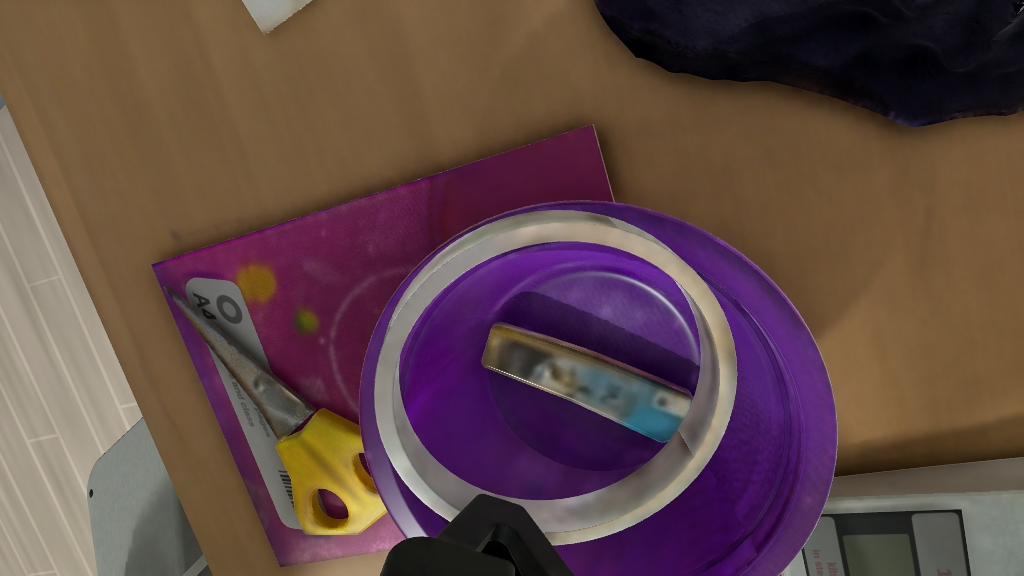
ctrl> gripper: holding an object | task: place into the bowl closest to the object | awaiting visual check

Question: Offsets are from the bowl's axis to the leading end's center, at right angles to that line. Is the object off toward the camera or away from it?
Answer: toward

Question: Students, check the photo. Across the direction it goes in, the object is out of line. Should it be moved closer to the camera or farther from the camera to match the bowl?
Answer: Farther

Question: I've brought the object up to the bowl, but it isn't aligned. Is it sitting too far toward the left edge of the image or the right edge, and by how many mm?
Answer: The left edge, 13.3 mm

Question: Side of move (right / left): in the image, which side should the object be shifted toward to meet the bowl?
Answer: Right

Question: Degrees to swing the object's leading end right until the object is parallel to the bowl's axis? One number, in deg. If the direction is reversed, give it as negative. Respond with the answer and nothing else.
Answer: 15

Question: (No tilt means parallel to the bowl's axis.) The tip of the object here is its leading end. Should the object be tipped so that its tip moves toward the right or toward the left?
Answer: Its tip should move toward the right.

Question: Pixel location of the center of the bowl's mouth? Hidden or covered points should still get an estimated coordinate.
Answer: (580, 443)

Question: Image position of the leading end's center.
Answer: (551, 374)

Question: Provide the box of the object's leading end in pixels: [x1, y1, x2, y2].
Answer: [381, 210, 717, 513]

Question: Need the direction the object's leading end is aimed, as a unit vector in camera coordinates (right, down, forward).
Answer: [-0.07, -0.33, 0.94]

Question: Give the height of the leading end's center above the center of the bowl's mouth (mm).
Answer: 24.7 mm

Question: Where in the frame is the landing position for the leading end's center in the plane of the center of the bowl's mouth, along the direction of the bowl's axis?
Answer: (561, 345)
